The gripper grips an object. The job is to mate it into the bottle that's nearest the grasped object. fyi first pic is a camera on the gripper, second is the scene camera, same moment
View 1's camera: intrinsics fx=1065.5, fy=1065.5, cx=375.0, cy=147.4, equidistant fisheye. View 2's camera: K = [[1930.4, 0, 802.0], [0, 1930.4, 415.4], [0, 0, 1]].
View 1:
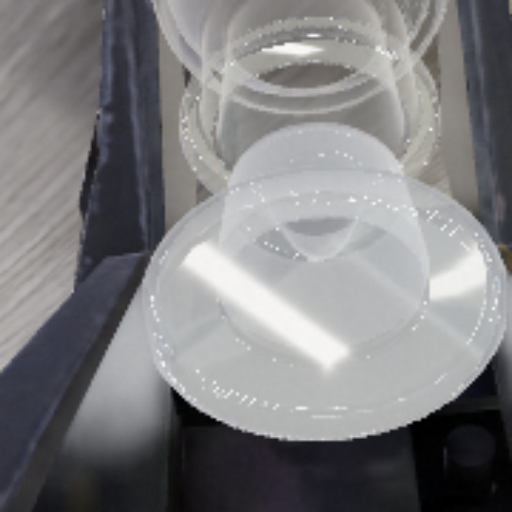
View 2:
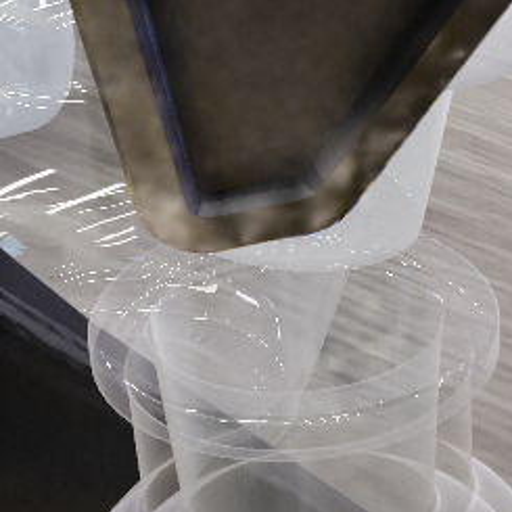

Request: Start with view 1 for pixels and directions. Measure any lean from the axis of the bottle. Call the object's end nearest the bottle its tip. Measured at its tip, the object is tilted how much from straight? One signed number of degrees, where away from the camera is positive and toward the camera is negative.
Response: +9°
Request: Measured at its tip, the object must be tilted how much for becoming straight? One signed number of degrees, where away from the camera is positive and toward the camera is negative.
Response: -9°
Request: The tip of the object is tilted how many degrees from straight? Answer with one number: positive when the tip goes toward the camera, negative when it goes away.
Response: -9°
